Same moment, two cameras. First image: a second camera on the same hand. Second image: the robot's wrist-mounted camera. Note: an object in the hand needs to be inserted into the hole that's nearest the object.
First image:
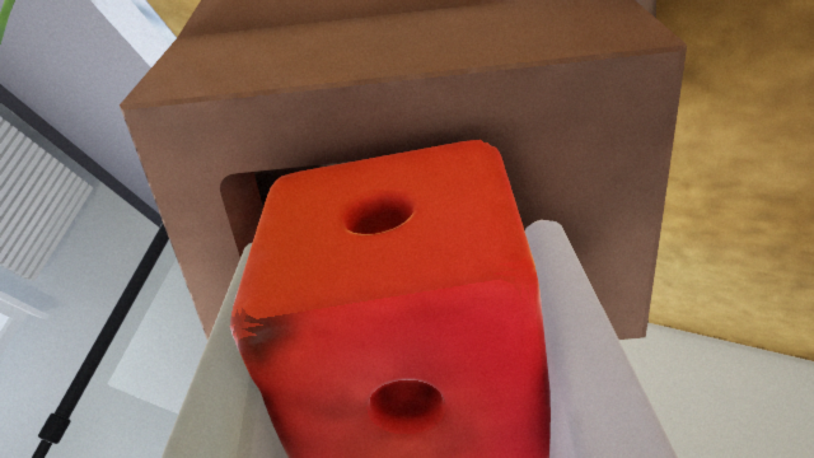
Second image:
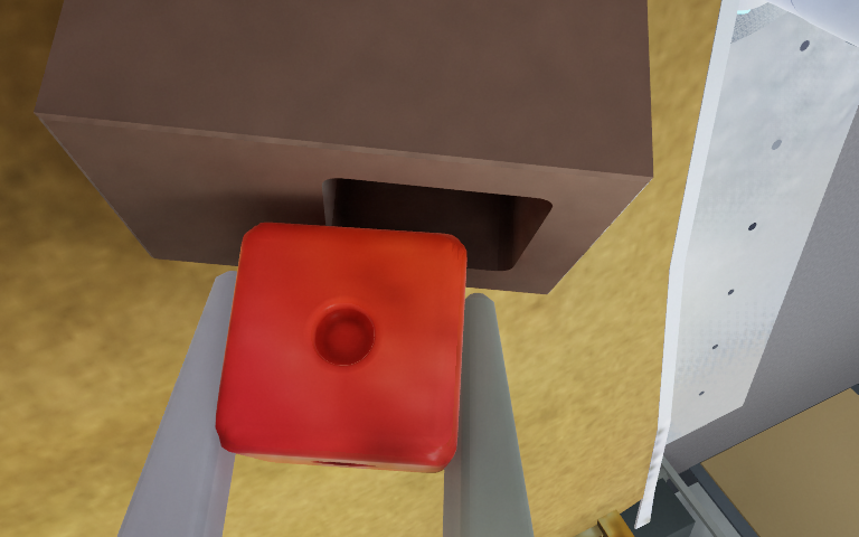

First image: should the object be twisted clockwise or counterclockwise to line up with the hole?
clockwise

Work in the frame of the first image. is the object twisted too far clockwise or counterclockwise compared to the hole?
counterclockwise

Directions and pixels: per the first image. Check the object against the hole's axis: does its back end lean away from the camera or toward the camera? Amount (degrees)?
Toward, 1°

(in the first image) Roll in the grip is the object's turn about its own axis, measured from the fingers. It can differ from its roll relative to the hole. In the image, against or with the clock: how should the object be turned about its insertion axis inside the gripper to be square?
with the clock

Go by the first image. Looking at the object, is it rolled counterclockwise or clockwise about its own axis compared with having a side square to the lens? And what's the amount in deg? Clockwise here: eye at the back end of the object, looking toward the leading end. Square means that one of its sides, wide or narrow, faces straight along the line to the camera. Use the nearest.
Counterclockwise, 10°

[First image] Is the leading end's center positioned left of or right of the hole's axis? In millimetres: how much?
Right, 9.6 mm

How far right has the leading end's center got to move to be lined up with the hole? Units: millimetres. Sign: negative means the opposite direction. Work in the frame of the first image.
-9.6

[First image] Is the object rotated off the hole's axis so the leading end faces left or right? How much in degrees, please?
0°

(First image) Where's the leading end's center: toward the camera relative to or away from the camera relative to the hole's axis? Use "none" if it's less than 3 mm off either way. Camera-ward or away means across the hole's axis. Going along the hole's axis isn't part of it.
Toward

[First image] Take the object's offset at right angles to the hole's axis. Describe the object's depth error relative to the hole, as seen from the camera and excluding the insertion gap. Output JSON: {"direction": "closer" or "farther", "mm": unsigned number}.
{"direction": "closer", "mm": 5.8}
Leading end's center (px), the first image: x=402, y=243
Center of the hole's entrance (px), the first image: x=342, y=254
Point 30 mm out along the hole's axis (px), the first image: x=329, y=390
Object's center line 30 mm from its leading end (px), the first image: x=405, y=385
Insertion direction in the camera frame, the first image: [-0.02, -0.56, 0.83]
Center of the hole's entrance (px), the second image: x=429, y=231
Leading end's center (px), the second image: x=364, y=258
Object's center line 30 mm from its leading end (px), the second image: x=346, y=439
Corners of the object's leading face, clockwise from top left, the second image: x=244, y=215, x=466, y=229, x=456, y=291, x=285, y=280
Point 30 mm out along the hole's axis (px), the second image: x=416, y=412
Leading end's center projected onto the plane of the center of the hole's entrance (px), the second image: x=366, y=234
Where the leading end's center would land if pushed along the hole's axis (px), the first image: x=401, y=228
